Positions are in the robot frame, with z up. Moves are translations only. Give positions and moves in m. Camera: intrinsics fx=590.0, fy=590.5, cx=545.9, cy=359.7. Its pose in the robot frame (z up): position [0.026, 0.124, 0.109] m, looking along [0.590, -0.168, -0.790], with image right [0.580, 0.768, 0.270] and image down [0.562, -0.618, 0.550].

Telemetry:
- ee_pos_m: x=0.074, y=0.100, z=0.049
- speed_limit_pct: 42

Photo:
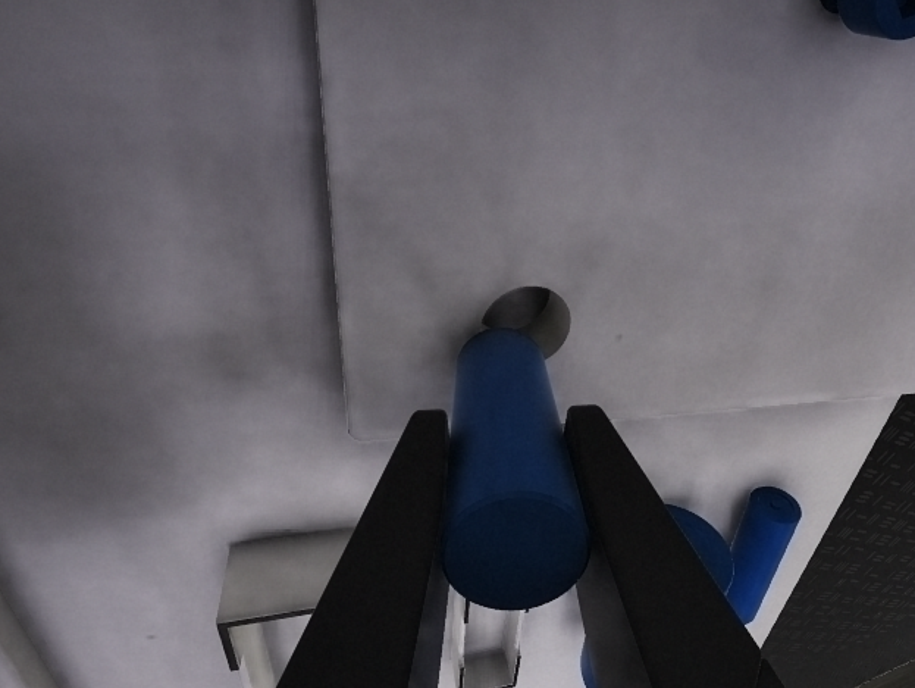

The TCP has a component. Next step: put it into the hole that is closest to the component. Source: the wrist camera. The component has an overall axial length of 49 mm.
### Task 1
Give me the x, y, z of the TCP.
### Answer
x=0.074, y=0.100, z=0.049
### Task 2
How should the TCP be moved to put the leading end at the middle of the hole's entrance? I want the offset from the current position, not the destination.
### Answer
x=-0.001, y=0.008, z=-0.004
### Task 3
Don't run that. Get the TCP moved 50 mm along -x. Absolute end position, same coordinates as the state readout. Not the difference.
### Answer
x=0.024, y=0.100, z=0.049
